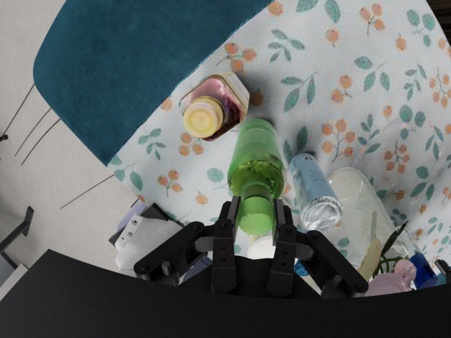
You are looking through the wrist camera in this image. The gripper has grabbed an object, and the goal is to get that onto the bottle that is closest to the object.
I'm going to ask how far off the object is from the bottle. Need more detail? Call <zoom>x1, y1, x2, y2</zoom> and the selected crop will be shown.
<zoom>220, 130, 320, 230</zoom>
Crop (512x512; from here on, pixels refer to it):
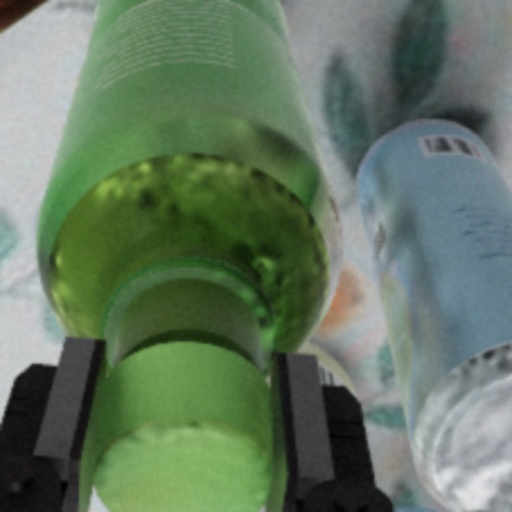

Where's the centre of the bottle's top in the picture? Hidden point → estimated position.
(187, 394)

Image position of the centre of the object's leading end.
(185, 405)

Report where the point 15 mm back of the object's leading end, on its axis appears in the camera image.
(183, 471)

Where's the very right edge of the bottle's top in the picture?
(265, 395)

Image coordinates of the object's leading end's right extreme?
(272, 406)

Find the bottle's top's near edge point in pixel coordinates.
(189, 328)

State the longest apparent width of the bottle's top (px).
154 px

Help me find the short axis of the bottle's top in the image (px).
125 px

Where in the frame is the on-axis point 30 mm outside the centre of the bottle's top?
(184, 508)

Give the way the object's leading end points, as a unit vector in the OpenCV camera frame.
[0.11, -0.58, 0.81]

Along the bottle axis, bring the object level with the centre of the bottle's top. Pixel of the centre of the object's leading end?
(185, 396)

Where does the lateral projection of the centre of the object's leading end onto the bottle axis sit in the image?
(187, 403)

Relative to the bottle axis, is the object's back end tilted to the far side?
Yes

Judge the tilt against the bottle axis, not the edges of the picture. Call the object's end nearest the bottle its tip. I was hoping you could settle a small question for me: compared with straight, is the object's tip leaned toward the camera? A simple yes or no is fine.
Yes
